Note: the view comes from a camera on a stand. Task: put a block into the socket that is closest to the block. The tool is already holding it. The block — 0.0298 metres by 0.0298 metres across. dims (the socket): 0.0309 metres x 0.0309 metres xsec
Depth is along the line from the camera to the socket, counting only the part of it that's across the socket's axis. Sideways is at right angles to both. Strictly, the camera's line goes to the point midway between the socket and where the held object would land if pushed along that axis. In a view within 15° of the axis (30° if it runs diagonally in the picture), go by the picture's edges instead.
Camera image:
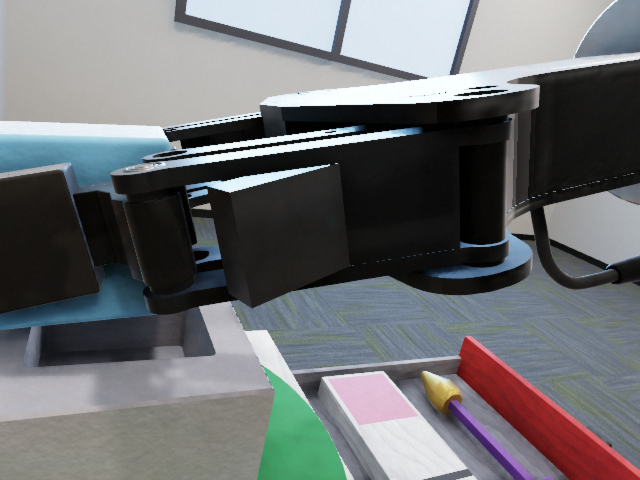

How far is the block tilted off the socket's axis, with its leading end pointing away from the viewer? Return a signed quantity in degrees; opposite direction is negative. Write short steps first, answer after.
If it were straight, the block would be seen about 63° from end-on
It's seen about 68° from end-on
Its back end leans 68 - 63 = 5° away from the viewer, so its leading end points toward the viewer
=> -5

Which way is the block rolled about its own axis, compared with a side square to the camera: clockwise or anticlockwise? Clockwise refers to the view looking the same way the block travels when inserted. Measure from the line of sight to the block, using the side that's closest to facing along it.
clockwise

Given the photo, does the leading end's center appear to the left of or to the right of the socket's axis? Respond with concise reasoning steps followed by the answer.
Leading end at (89, 289), socket at (123, 315)
Gap along the axis ≈ 5.7 mm
Pushed straight in, it lands at (88, 315)
Its miss has a component of 35.7 px to the left
Scale that way ≈ 5.58 px/mm
Offset = 35.7 / 5.58 = 6.4 mm
=> left

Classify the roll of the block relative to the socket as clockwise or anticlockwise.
clockwise

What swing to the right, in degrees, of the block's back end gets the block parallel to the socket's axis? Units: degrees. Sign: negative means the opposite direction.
7
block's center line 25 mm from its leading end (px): (77, 157)
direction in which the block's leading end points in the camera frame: [-0.06, 0.96, 0.29]
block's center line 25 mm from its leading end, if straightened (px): (96, 160)
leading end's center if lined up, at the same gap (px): (125, 290)
